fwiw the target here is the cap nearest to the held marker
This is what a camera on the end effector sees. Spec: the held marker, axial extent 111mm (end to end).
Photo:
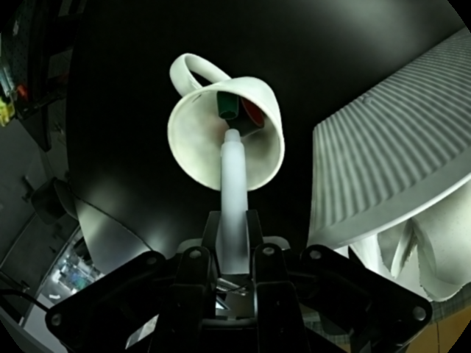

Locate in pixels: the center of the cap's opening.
(228, 115)
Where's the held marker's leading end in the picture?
(232, 126)
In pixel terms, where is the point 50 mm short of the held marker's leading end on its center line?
(233, 181)
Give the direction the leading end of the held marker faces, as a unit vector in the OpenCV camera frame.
[-0.03, -0.90, 0.44]
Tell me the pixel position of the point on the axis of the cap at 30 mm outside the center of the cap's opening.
(229, 149)
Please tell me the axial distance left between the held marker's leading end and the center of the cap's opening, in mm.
8.8 mm
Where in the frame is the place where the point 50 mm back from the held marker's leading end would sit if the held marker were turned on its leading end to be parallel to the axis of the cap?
(234, 186)
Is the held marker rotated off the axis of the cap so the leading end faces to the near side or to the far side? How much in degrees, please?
Far side, 17°
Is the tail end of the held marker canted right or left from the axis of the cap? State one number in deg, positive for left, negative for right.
+1
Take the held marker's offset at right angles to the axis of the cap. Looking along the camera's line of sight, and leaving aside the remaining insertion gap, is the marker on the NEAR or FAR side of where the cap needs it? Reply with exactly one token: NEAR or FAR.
FAR
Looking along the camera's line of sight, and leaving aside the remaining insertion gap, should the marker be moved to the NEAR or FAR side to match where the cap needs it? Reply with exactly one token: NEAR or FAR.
NEAR
